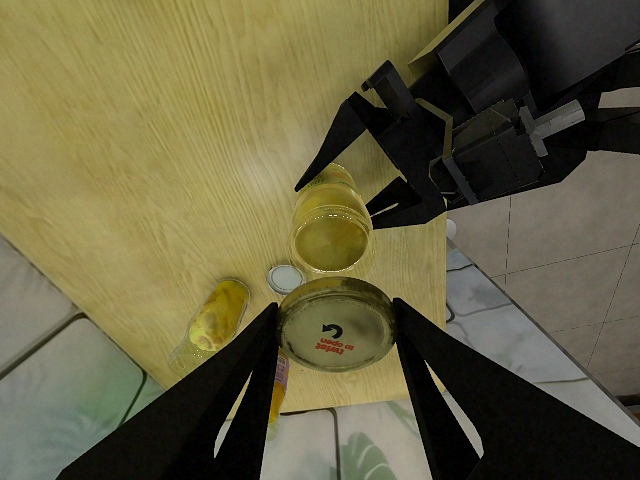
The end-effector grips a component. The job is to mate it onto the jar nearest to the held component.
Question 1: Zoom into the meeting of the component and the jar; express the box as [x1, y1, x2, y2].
[280, 150, 510, 380]
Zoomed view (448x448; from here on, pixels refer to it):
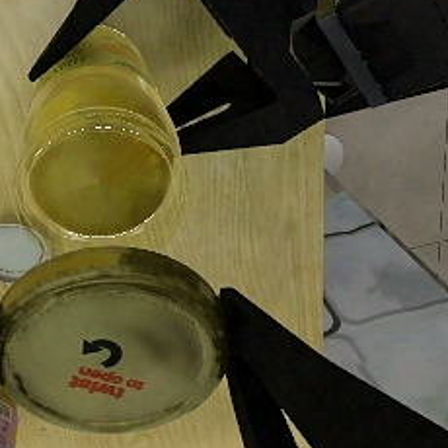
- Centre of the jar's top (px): [101, 205]
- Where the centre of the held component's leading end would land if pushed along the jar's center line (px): [103, 254]
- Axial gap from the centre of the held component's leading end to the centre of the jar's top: 0.0316 m
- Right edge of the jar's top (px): [189, 200]

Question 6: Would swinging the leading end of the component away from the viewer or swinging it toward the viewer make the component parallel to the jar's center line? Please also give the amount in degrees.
0°

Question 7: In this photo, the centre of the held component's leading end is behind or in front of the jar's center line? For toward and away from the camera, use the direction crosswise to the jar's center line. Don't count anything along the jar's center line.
Behind

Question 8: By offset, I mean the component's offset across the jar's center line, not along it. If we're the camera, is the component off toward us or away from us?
away from us
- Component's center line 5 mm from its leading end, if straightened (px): [109, 353]
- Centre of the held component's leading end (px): [108, 336]
